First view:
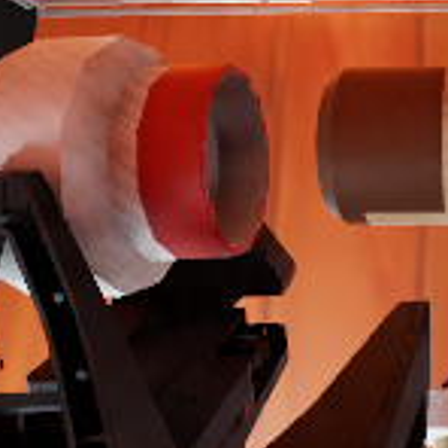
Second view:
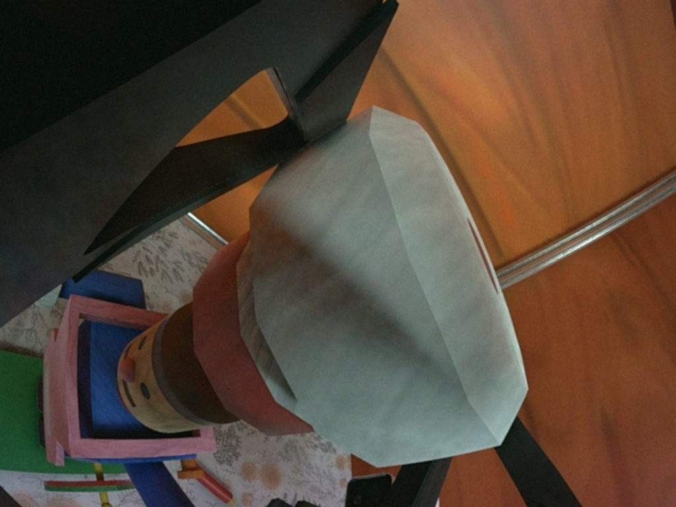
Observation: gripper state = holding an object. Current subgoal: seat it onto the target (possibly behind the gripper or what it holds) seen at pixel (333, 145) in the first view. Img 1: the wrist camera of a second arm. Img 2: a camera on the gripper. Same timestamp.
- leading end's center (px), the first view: [240, 159]
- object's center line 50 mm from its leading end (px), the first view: [74, 167]
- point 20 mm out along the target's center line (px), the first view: [266, 145]
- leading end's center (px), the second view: [274, 335]
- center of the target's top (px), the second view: [224, 357]
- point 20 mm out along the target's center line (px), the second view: [263, 341]
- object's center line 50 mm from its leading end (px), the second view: [442, 273]
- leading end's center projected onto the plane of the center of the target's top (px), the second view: [215, 360]
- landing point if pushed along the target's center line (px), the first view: [335, 158]
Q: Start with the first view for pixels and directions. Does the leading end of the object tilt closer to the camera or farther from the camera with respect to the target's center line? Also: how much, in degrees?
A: farther, 2°
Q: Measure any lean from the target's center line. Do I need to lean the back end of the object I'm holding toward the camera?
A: No.
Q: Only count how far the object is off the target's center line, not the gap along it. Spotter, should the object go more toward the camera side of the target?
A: Yes
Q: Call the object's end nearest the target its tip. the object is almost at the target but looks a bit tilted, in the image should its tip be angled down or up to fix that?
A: its tip should be angled down.
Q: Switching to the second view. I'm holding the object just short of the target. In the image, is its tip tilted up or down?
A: Up
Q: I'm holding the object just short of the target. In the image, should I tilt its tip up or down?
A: Down
